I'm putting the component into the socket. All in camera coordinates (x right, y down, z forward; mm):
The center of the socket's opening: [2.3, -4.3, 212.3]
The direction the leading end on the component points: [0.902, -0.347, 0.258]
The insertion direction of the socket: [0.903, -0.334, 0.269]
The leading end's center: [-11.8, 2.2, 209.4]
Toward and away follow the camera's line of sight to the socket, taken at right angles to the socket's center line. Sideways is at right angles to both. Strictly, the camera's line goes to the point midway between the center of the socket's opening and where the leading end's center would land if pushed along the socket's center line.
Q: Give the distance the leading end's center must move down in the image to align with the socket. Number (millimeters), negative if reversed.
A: -1.2
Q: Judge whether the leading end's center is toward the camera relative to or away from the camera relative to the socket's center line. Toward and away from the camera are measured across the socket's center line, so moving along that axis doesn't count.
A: away
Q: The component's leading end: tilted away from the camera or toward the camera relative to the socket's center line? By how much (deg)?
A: 0.6° toward
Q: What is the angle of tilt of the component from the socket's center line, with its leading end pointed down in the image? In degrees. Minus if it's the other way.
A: -0.7
